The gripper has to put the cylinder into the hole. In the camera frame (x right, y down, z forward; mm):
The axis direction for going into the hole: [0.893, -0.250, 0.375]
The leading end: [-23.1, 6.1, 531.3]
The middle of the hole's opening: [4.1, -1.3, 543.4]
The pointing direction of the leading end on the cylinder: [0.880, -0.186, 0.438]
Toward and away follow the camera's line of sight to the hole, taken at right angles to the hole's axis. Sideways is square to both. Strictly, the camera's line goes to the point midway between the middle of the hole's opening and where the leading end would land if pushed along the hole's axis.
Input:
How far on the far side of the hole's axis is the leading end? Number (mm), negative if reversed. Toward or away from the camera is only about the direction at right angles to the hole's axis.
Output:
-0.6
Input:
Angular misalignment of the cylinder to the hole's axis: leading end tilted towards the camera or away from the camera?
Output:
away
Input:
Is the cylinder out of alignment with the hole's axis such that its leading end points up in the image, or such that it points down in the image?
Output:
down
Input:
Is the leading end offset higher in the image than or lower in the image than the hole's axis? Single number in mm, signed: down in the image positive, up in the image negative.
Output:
-0.2
